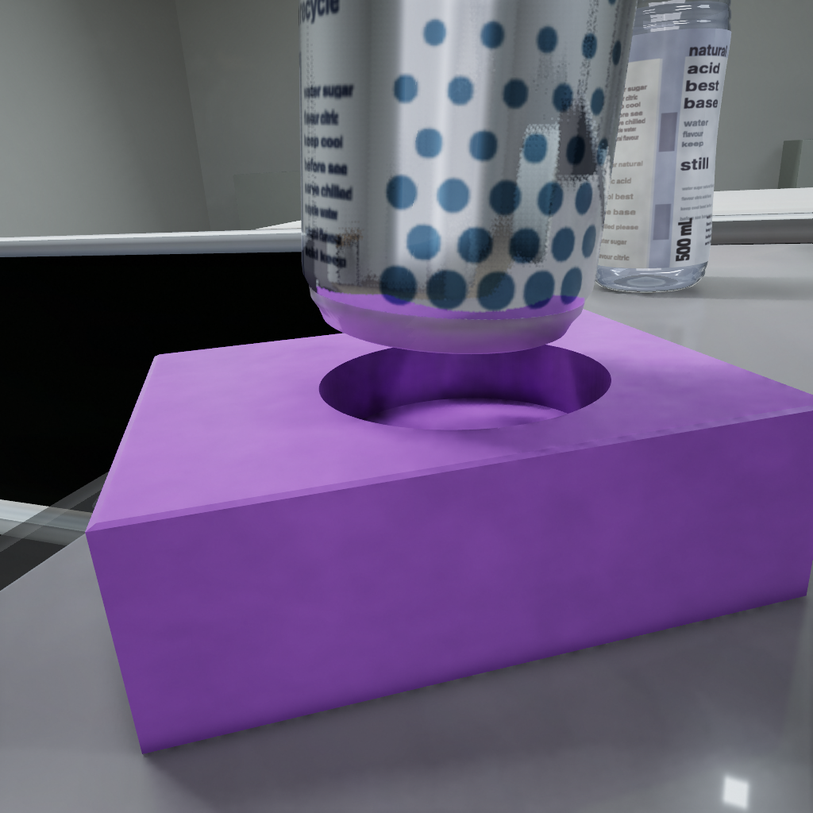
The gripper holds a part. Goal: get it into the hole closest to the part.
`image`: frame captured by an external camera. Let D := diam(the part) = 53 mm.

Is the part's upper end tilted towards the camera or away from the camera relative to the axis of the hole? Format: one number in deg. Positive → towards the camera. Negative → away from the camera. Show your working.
Bottom at (443,320)
50 mm back along its center line: (464,18)
If it were straight, that would be at (432,20)
The difference has a component of 1.3 px towards the camera
At about 1.24 px/mm, that's 1.3 / 1.24 = 1.0 mm
Its upper end leans asin(1.0 / 50) = 1° that way, so its bottom points away from the camera
Final answer: 1
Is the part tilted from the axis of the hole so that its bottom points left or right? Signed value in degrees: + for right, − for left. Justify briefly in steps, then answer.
Bottom at (443,320)
50 mm back along its center line: (464,18)
If it were straight, that would be at (432,20)
The difference has a component of 32.1 px right
At about 6.17 px/mm, that's 32.1 / 6.17 = 5.2 mm
Its upper end leans asin(5.2 / 50) = 6° that way, so its bottom points left
Final answer: -6
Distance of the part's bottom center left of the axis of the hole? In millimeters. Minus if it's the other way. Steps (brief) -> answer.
Bottom at (443,320), hole at (462,375)
Gap along the axis ≈ 11.0 mm
Pushed straight in, it lands at (445,375)
Its miss has a component of 16.1 px left
Scale that way ≈ 5.14 px/mm
Offset = 16.1 / 5.14 = 3.1 mm
Final answer: 3.1
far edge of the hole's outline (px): (459,339)
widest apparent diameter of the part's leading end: 247 px
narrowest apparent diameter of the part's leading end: 61 px
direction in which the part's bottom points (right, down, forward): [-0.05, 0.93, 0.37]
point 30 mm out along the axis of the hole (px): (457,215)
